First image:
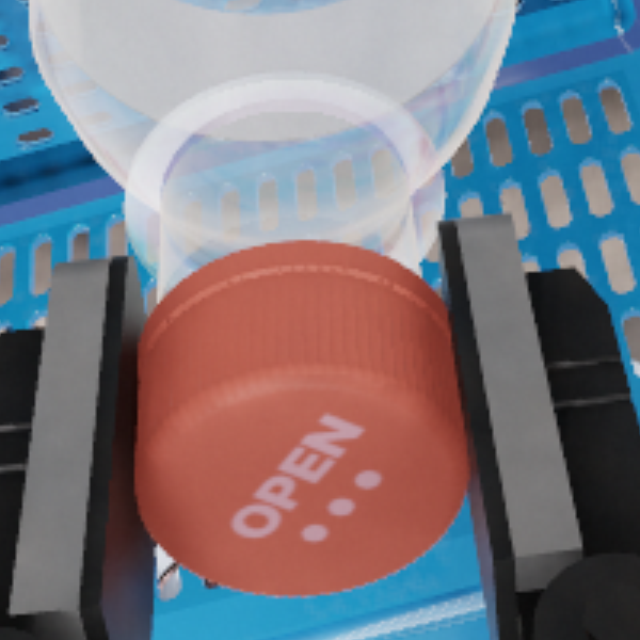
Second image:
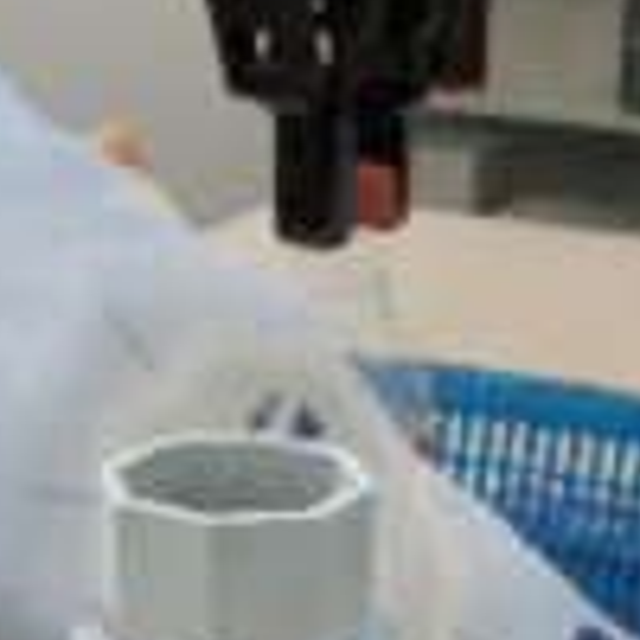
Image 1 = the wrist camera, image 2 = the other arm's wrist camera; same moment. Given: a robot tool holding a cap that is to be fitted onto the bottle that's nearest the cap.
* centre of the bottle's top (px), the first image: (286, 208)
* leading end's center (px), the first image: (298, 358)
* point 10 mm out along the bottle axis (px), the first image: (290, 280)
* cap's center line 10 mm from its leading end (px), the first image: (301, 447)
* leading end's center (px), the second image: (346, 217)
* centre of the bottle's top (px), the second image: (342, 281)
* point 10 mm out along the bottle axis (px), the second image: (343, 248)
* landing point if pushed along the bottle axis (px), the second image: (343, 281)
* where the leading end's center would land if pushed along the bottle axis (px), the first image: (289, 209)
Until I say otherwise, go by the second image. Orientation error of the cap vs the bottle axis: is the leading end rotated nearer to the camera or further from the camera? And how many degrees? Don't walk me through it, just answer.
1° further
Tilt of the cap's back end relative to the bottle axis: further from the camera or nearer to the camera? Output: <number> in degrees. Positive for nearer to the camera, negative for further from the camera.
1
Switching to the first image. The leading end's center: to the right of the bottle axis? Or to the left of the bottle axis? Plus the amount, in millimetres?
0 mm
